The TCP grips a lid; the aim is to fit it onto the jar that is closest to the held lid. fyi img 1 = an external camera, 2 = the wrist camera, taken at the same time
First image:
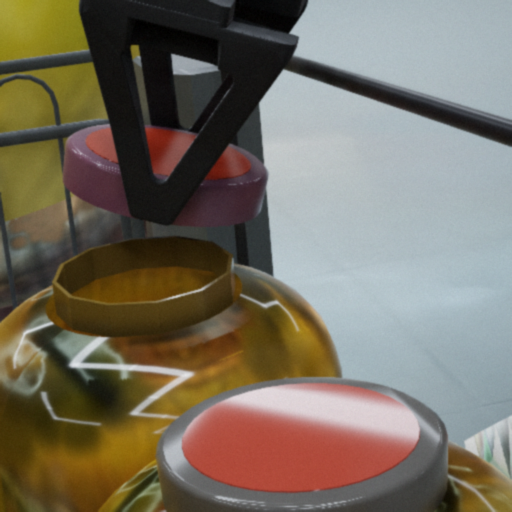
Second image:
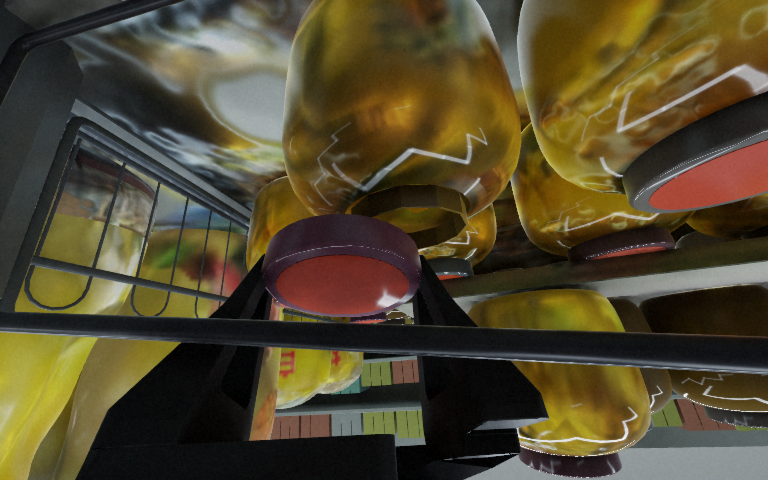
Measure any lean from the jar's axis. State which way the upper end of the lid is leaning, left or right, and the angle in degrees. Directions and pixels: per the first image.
Right, 14 degrees
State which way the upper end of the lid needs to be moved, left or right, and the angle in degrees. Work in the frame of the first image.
Left, 14 degrees
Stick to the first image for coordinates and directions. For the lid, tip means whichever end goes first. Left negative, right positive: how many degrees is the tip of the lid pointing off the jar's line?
-14°
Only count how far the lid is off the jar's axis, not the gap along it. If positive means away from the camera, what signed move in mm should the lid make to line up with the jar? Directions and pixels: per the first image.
-33.5 mm
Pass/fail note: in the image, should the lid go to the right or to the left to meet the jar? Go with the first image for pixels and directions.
To the left
